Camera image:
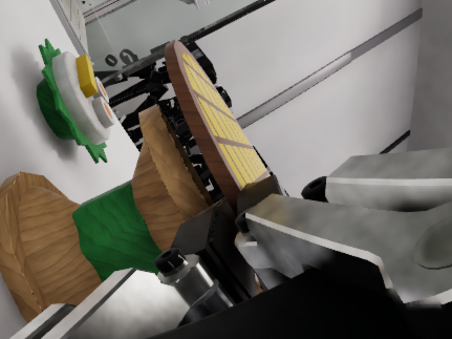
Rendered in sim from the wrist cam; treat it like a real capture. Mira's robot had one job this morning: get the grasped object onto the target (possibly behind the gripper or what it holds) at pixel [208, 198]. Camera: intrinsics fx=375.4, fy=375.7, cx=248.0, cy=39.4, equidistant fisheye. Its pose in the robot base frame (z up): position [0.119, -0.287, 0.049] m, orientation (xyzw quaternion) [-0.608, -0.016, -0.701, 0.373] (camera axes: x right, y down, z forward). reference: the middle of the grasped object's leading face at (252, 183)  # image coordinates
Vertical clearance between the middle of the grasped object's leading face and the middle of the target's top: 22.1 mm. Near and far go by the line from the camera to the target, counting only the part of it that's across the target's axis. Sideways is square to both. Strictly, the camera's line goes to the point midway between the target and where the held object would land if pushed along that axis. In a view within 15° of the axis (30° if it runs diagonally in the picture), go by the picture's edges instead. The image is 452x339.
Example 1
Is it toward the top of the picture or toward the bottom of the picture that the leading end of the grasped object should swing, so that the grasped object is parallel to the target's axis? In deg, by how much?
0°
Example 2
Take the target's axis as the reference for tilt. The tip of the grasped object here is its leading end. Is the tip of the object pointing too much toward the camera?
No
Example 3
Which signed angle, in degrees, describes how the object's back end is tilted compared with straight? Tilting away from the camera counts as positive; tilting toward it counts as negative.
-11°
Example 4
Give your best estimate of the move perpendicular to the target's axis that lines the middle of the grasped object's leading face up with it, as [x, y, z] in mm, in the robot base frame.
[-13.6, 1.7, 0.0]
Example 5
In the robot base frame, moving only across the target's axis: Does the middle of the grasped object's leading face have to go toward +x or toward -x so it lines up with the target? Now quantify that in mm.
Unclear from this view: somewhere between 20.0 mm -x and 8.0 mm -x. A closer look or another angle would help.
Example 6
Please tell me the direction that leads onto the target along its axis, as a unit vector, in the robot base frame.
[0.00, 0.00, -1.00]
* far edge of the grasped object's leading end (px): (262, 176)
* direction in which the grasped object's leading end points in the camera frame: [-0.86, 0.50, -0.07]
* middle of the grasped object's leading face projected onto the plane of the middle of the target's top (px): (213, 205)
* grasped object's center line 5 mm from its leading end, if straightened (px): (260, 178)
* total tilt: 11°
